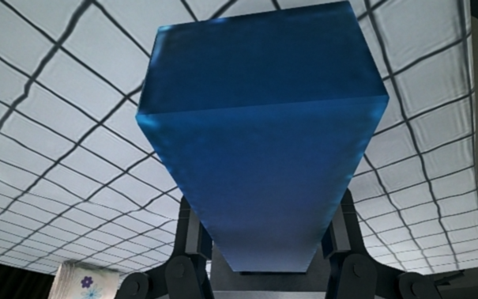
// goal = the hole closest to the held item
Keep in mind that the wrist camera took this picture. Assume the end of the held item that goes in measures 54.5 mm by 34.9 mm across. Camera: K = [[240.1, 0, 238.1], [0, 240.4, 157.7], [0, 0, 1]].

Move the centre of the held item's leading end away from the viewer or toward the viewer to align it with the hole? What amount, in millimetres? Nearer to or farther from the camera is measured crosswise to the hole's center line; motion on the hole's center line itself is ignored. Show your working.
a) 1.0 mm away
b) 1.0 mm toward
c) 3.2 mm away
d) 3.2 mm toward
Leading end at [267, 247], hole at [271, 252]
Gap along the axis ≈ 19.0 mm
Pushed straight in, it lands at [268, 256]
Its miss has a component of 3.9 px toward the viewer
Scale that way ≈ 1.21 px/mm
Offset = 3.9 / 1.21 = 3.2 mm
So: c

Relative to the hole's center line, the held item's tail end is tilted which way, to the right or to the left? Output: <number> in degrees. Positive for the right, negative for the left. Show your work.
Leading end at [267, 247]
50 mm back along its center line: [265, 224]
If it were straight, that would be at [264, 216]
The difference has a component of 0.2 px to the right
At about 1.63 px/mm, that's 0.2 / 1.63 = 0.1 mm
Its tail end leans asin(0.1 / 50) = 0° that way
So: 0

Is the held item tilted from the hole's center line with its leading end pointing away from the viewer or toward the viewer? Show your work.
If it were straight, the held item would be seen about 21° from end-on
It's seen about 15° from end-on
Its tail end leans 21 - 15 = 6° toward the viewer, so its leading end points away from the viewer
So: away

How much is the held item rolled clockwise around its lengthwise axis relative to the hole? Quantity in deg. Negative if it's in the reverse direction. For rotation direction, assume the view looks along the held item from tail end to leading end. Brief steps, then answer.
Across its leading end, its midline runs from [232, 247] to [302, 247]
Matched to the hole, that would run from [232, 248] to [302, 246]
So it's rolled about 1° clockwise
So: 1
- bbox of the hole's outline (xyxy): [237, 231, 308, 275]
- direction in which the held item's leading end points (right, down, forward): [0.12, 0.58, 0.80]
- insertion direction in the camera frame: [0.12, 0.66, 0.74]
